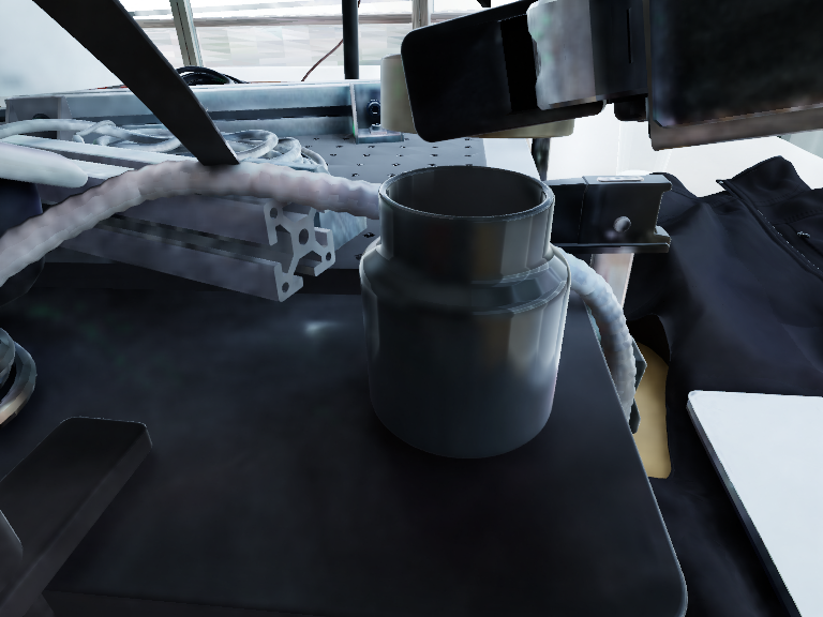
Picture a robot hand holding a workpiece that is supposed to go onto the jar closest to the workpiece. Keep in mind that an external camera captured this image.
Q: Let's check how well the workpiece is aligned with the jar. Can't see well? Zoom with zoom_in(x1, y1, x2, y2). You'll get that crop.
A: zoom_in(280, 0, 660, 380)
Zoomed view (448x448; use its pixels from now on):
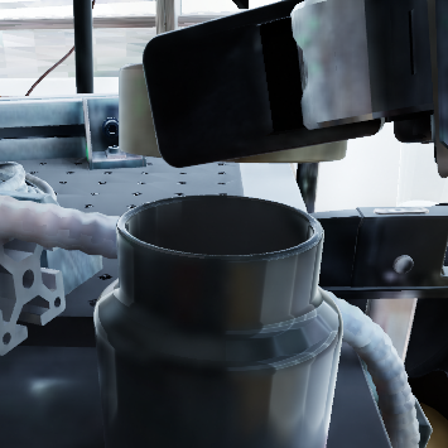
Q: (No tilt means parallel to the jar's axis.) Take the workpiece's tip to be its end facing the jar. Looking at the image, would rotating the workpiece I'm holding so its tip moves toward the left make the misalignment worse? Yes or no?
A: Yes
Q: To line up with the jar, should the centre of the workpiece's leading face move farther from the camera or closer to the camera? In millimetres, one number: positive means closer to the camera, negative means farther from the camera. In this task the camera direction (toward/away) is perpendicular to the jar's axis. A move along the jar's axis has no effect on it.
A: 5.3
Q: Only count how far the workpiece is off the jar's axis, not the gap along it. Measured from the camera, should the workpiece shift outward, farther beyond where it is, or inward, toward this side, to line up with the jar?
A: Inward
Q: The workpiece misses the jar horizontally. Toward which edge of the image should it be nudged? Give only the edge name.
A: left
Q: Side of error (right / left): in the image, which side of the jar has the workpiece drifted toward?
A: Right
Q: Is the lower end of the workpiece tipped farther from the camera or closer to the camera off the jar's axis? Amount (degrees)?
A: closer, 8 degrees
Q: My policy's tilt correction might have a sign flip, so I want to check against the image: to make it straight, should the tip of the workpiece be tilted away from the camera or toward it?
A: The tip should be tilted away from the camera.
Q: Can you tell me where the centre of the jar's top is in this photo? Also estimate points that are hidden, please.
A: x=217, y=220
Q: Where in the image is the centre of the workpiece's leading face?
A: x=229, y=153
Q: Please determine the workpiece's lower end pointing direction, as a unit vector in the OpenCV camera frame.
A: [-0.02, 0.92, 0.39]
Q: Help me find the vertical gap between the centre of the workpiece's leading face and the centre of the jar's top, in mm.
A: 13.3 mm
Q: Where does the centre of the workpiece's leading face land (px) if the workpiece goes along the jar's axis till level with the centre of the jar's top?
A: x=227, y=213
